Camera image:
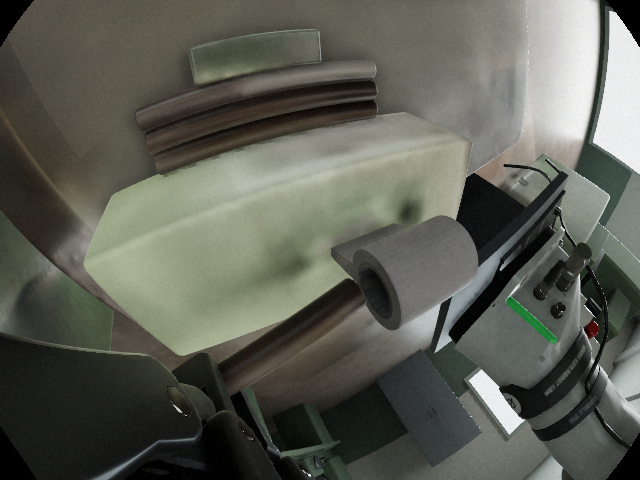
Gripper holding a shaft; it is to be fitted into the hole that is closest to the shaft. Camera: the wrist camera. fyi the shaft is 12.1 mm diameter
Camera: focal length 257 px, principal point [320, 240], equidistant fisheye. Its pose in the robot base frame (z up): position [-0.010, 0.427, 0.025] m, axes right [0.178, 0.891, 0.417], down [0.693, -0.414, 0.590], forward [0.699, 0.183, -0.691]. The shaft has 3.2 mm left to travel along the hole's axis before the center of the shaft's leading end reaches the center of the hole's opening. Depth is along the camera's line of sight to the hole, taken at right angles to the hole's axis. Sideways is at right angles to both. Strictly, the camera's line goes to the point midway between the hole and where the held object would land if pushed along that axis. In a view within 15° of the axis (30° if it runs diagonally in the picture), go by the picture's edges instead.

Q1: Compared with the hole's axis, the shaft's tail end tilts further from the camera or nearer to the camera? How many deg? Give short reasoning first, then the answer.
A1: If it were straight, the shaft would be seen about 72° from end-on
It's seen about 72° from end-on
Its tail end leans 72 - 72 = 0°
Answer: 0°
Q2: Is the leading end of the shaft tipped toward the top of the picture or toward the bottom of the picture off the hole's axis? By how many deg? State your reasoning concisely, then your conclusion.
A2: Leading end at [356, 290]
50 mm back along its center line: [239, 370]
If it were straight, that would be at [224, 344]
The difference has a component of 30.2 px toward the bottom of the picture
At about 2.94 px/mm, that's 30.2 / 2.94 = 10.3 mm
Its tail end leans asin(10.3 / 50) = 12° that way, so its leading end points toward the top of the picture
Answer: Up, 12°
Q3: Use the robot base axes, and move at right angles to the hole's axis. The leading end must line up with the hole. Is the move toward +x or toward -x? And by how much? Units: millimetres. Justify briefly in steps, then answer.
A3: Move toward the bottom of the picture ≈ 2.8 mm, along [0.51, -0.05, 0.86]
Move further from the camera ≈ -7.4 mm, along [0.86, -0.09, -0.51]
x: 2.8 × 0.51 + -7.4 × 0.86 = -4.9 mm
Answer: -x, 4.9 mm
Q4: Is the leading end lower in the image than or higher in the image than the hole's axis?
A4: Higher
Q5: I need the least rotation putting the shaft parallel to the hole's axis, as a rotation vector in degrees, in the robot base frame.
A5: [10, -1, -6]
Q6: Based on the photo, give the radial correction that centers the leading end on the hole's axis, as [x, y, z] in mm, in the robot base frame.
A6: [-4.9, 0.5, 6.2]
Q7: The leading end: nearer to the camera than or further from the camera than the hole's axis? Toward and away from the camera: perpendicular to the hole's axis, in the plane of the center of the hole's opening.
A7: Further
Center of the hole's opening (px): [374, 290]
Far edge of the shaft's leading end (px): [352, 292]
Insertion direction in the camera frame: [0.91, -0.34, 0.26]
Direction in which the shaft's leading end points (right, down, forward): [0.80, -0.51, 0.30]
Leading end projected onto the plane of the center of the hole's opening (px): [364, 286]
